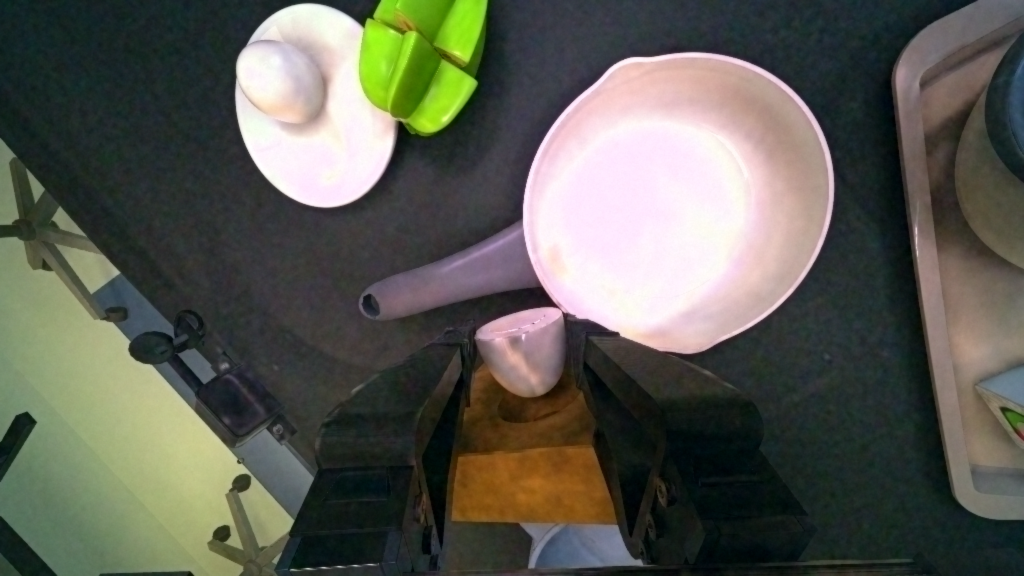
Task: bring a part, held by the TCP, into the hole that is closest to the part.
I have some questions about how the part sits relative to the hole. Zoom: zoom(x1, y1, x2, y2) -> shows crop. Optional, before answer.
zoom(470, 260, 640, 430)
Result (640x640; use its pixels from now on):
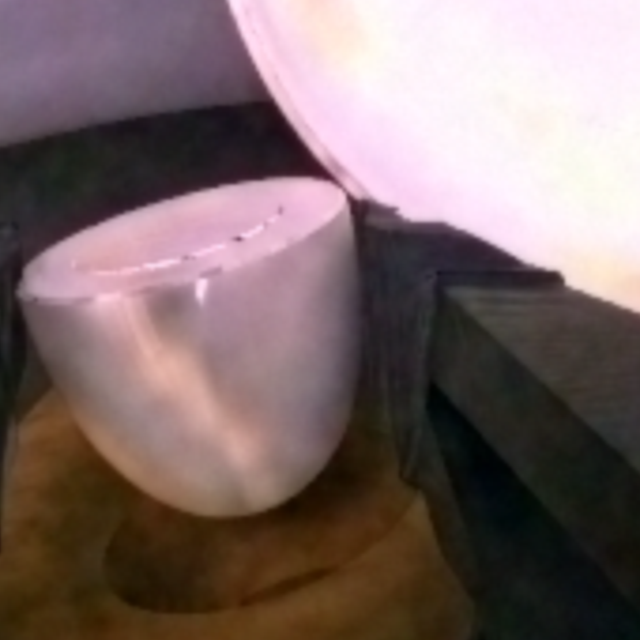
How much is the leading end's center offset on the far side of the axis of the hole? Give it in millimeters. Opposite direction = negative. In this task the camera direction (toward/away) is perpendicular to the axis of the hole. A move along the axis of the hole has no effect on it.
-2
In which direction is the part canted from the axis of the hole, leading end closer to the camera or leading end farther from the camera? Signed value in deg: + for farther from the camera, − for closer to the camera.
-0.3
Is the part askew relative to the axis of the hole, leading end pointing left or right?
Left
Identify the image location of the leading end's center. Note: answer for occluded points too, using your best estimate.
(254, 499)
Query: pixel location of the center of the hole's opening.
(259, 510)
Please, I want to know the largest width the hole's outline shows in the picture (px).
337 px
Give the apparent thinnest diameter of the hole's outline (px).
154 px
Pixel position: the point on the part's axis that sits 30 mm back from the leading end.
(179, 239)
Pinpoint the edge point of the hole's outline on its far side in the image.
(235, 447)
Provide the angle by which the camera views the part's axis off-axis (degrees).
65.0 degrees
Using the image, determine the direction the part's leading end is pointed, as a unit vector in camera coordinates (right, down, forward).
[0.27, 0.95, 0.14]
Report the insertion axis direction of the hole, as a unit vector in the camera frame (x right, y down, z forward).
[0.34, 0.93, 0.15]
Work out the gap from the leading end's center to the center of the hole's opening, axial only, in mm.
2 mm
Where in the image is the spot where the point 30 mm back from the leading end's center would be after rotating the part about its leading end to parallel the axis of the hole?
(161, 245)
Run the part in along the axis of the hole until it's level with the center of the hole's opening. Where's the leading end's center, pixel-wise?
(260, 517)
